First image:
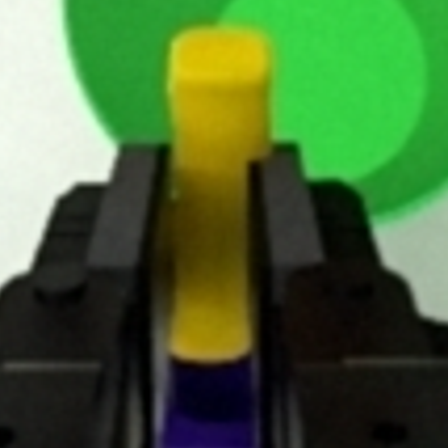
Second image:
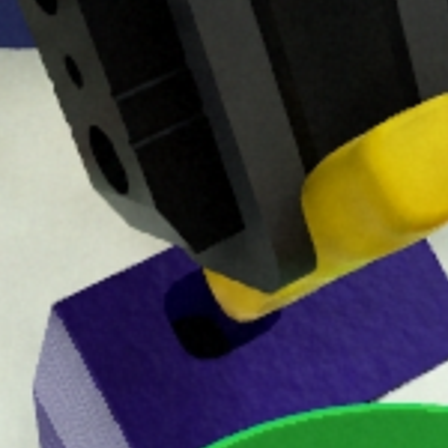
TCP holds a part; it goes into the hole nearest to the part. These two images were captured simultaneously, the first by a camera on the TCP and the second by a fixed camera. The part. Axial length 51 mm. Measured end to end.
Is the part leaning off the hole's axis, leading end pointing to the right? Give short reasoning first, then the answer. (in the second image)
Leading end at (256, 272)
50 mm back along its center line: (435, 155)
If it were straight, that would be at (389, 100)
The difference has a component of 47.2 px to the right
At about 12.54 px/mm, that's 47.2 / 12.54 = 3.8 mm
Its tail end leans asin(3.8 / 50) = 4° that way, so its leading end points to the left
So: no

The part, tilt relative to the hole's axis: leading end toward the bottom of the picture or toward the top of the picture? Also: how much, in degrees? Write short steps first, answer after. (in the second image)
Leading end at (256, 272)
50 mm back along its center line: (435, 155)
If it were straight, that would be at (389, 100)
The difference has a component of 49.2 px toward the bottom of the picture
At about 12.38 px/mm, that's 49.2 / 12.38 = 4.0 mm
Its tail end leans asin(4.0 / 50) = 5° that way, so its leading end points toward the top of the picture
So: up, 5°

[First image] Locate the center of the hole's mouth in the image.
(214, 386)

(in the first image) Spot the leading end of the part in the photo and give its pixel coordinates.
(209, 335)

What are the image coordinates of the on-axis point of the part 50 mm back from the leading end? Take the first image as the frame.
(219, 60)

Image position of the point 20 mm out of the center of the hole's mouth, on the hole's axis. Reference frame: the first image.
(222, 309)

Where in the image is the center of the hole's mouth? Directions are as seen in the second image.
(222, 305)

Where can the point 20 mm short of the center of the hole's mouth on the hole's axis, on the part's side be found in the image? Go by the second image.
(256, 261)

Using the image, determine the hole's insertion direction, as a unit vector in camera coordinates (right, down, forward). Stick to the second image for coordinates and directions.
[-0.25, 0.19, 0.95]

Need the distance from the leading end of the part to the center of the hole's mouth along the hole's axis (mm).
13.3 mm

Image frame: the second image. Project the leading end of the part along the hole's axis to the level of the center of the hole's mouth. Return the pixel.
(233, 301)

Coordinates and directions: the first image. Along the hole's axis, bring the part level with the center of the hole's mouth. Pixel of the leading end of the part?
(204, 385)

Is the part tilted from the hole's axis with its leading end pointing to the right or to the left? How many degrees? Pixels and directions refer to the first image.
right, 2°

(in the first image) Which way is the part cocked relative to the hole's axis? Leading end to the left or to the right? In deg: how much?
right, 2°

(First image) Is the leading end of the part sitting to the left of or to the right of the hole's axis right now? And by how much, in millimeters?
left, 1.5 mm

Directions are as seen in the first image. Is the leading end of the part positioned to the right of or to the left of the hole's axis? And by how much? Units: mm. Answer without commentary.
left, 1.5 mm
